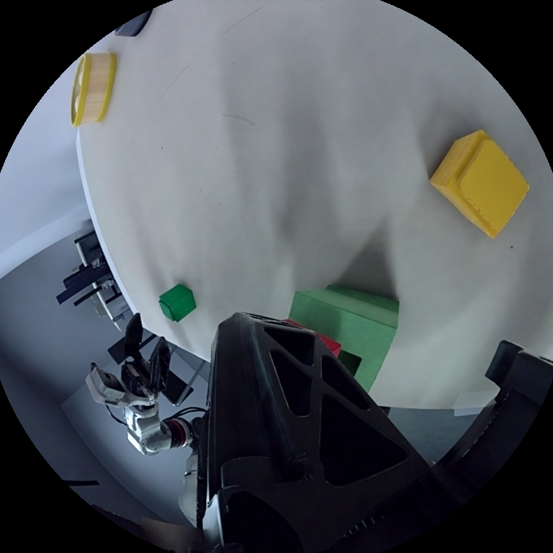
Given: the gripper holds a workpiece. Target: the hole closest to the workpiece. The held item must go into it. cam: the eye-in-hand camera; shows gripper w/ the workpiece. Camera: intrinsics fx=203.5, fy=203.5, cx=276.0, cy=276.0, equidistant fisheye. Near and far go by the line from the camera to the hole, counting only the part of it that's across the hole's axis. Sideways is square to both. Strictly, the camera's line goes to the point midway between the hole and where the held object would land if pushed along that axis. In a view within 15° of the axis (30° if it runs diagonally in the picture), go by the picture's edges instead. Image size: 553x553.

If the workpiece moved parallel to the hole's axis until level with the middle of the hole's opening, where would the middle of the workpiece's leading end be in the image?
(309, 355)
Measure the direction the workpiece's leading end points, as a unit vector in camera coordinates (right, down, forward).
[0.63, 0.07, 0.77]
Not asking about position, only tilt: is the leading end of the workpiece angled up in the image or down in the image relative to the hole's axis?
down
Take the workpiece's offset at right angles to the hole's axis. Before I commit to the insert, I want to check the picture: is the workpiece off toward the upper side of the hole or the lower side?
It's off toward the upper side in the picture.
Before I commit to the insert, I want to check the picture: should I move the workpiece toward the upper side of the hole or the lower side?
Move it toward the lower side in the picture.
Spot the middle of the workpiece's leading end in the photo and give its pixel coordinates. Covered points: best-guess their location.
(303, 359)
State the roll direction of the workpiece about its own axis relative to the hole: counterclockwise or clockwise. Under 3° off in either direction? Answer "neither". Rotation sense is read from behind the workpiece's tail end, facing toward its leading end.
neither
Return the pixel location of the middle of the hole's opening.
(319, 373)
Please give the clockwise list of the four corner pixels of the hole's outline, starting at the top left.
(301, 331), (362, 358), (336, 410), (284, 382)
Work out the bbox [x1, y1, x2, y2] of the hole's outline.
[284, 331, 362, 410]
